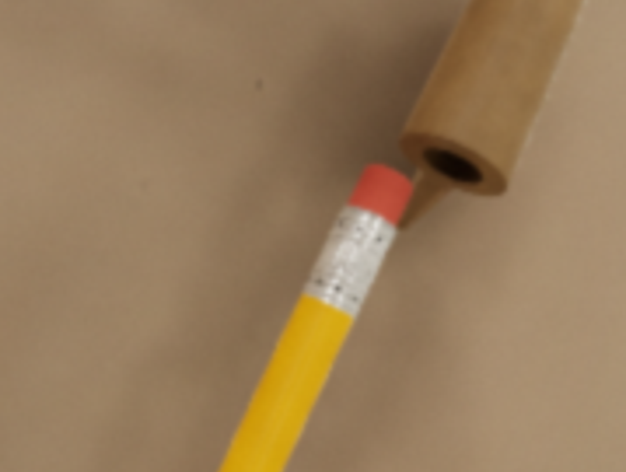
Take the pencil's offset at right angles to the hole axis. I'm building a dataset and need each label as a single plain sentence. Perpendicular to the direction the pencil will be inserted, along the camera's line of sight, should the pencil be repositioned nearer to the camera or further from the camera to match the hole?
It should be repositioned further from the camera.
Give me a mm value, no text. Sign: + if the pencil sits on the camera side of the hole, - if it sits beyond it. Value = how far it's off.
3.6
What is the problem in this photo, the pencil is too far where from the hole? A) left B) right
A
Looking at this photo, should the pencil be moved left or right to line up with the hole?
It should be moved right.
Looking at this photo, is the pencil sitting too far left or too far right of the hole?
It's sitting too far left.
